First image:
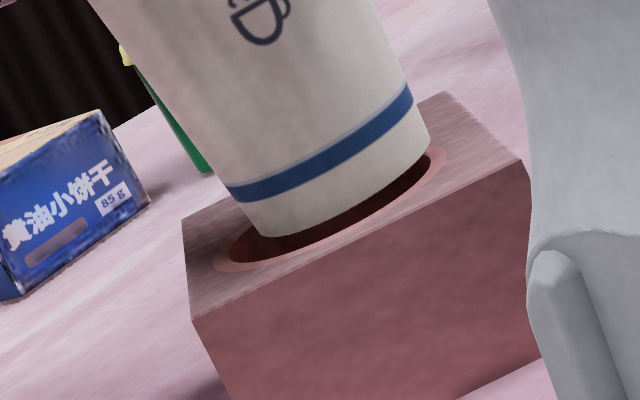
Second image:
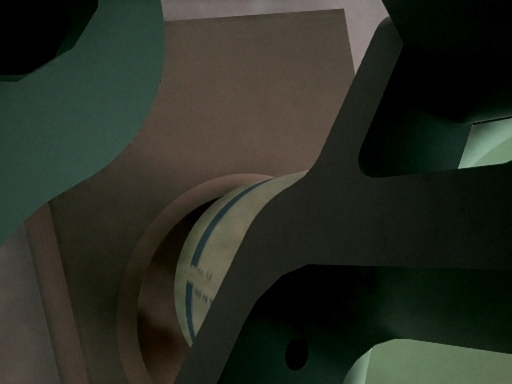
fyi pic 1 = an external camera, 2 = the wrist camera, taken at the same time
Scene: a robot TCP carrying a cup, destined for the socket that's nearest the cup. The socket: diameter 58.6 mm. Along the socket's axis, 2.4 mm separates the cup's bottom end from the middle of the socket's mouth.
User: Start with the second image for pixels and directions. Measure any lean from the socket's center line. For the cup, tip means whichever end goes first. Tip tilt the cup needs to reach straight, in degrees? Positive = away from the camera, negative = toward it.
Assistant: -3°
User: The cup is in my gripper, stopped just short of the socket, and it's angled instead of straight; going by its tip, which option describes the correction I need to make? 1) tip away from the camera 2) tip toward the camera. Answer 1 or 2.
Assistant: 2
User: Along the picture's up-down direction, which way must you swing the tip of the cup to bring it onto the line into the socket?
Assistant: Downward
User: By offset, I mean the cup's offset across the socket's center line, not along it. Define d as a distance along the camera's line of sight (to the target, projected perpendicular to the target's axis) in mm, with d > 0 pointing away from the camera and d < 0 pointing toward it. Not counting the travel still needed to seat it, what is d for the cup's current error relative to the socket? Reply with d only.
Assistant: 3
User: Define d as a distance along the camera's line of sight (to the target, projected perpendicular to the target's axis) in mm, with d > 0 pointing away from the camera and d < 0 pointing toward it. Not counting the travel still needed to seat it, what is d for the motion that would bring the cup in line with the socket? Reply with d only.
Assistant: -3
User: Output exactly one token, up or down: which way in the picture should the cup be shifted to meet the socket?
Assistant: down
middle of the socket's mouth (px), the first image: [328, 207]
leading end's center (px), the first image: [344, 184]
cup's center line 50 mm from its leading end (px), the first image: [250, 20]
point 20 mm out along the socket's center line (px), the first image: [295, 139]
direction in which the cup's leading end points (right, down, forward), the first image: [0.48, 0.84, 0.24]
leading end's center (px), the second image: [272, 282]
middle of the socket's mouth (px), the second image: [250, 308]
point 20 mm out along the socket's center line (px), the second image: [293, 323]
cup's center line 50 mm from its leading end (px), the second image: [404, 329]
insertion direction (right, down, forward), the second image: [-0.49, 0.01, 0.87]
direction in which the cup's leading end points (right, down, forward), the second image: [-0.44, -0.02, 0.90]
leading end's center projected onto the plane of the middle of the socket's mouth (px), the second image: [267, 281]
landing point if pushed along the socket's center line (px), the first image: [348, 192]
